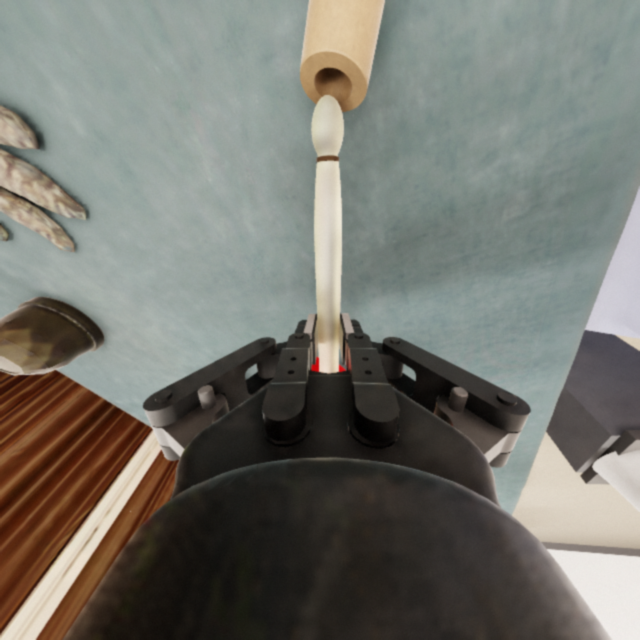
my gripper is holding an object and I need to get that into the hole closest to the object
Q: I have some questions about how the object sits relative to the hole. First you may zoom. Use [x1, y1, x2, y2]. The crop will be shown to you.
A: [160, 50, 380, 270]
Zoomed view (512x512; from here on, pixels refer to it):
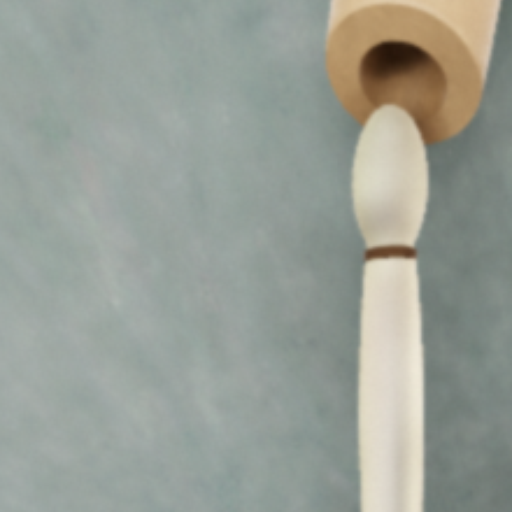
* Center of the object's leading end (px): (389, 106)
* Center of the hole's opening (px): (403, 84)
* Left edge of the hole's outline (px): (358, 70)
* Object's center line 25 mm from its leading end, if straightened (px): (365, 257)
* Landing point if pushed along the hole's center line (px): (391, 95)

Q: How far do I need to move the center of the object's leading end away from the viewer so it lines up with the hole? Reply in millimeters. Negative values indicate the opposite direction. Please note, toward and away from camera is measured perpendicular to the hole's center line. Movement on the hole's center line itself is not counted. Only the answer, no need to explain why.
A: -3

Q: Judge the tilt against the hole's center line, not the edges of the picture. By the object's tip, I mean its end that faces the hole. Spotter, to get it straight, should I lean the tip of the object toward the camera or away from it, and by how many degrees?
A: Away from the camera, 16°

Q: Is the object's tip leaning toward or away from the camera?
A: It's leaning toward the camera.

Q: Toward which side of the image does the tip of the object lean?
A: Left
